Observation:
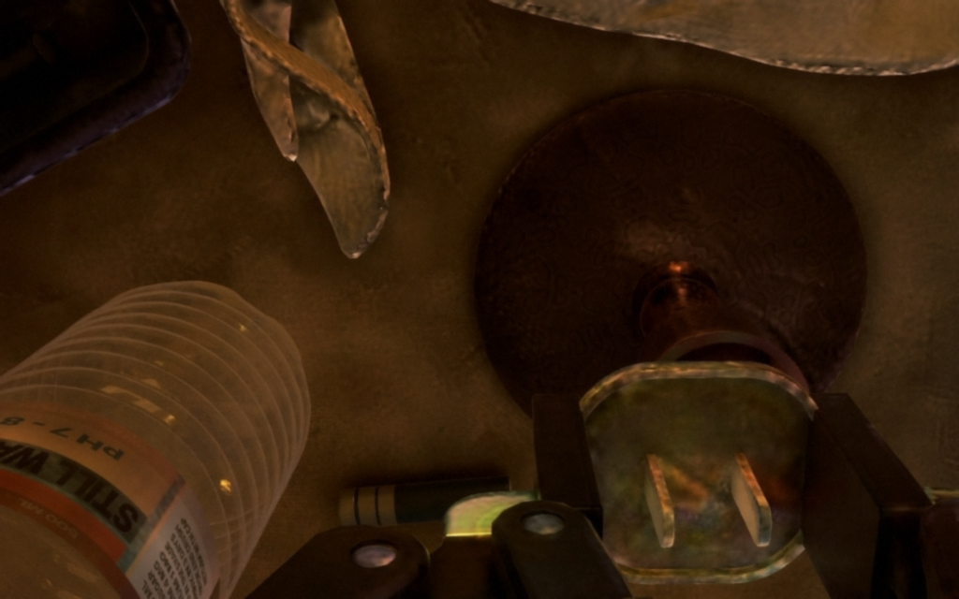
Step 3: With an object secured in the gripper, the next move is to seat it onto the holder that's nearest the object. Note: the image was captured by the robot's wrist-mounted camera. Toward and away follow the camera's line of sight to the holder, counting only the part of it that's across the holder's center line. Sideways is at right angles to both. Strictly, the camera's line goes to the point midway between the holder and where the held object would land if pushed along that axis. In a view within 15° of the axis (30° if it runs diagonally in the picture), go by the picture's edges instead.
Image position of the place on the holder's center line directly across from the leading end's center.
(754, 482)
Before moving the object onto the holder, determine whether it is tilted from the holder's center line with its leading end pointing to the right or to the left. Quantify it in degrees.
1° left
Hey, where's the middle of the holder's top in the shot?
(723, 415)
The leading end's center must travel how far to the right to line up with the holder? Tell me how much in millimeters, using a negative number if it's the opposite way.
+7.7
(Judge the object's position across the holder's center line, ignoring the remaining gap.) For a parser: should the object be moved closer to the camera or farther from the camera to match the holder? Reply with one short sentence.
It should be moved farther from the camera.
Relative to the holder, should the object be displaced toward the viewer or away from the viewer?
Away from the viewer
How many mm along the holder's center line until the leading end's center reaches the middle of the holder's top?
28.0 mm
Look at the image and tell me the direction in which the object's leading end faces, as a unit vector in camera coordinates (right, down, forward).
[0.00, -0.30, 0.96]
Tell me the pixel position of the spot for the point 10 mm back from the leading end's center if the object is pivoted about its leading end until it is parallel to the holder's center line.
(701, 498)
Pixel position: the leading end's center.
(691, 469)
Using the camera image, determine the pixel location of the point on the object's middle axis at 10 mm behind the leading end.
(704, 500)
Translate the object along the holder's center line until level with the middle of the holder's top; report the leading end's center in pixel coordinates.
(670, 404)
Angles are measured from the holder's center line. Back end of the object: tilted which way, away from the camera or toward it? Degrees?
Away from the camera, 3°
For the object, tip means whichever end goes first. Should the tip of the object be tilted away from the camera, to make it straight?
Yes
